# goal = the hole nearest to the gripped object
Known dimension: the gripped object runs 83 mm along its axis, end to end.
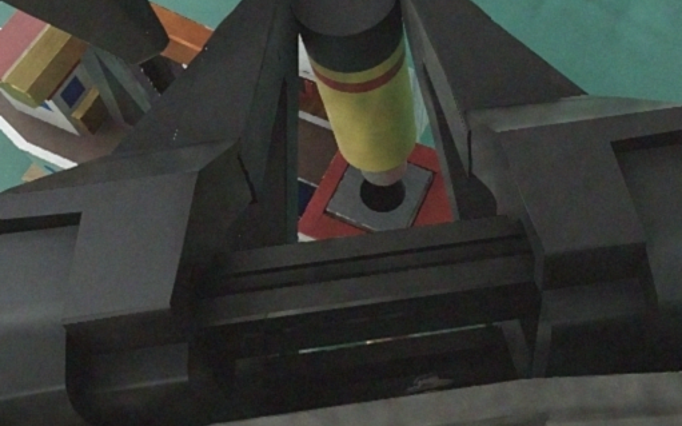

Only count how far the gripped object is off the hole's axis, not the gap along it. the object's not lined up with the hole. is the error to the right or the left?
to the right

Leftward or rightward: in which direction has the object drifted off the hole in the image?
Rightward

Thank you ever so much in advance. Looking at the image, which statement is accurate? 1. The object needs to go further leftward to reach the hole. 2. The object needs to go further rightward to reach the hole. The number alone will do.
1

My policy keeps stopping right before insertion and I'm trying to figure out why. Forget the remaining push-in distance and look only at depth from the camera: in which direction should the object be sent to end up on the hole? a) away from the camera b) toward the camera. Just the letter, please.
b

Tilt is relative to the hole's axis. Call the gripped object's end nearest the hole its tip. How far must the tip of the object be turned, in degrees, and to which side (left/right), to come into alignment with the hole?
4.7 degrees, left

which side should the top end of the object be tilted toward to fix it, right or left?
right

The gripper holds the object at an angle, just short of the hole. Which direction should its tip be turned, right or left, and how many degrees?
Left, 4.7 degrees
